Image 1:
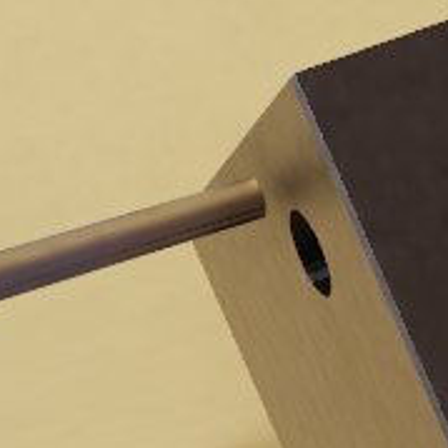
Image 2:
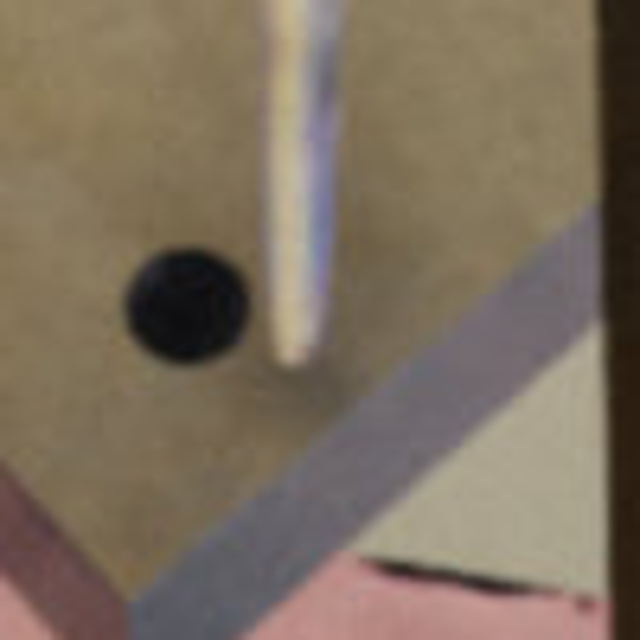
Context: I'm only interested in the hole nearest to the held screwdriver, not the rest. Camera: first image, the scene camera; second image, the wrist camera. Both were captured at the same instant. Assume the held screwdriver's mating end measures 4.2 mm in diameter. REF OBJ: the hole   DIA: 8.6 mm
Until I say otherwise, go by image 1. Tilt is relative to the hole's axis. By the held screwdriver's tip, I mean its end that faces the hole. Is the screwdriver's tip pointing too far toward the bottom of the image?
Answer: Yes
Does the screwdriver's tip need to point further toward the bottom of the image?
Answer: No
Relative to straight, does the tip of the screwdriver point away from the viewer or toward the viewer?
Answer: away
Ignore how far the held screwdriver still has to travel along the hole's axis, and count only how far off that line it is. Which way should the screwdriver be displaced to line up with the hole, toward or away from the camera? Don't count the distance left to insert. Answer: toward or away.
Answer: toward
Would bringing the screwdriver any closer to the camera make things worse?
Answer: No
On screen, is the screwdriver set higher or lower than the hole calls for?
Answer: higher
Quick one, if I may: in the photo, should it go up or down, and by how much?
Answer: Down, 6.6 mm
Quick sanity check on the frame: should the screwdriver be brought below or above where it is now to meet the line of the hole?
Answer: Below
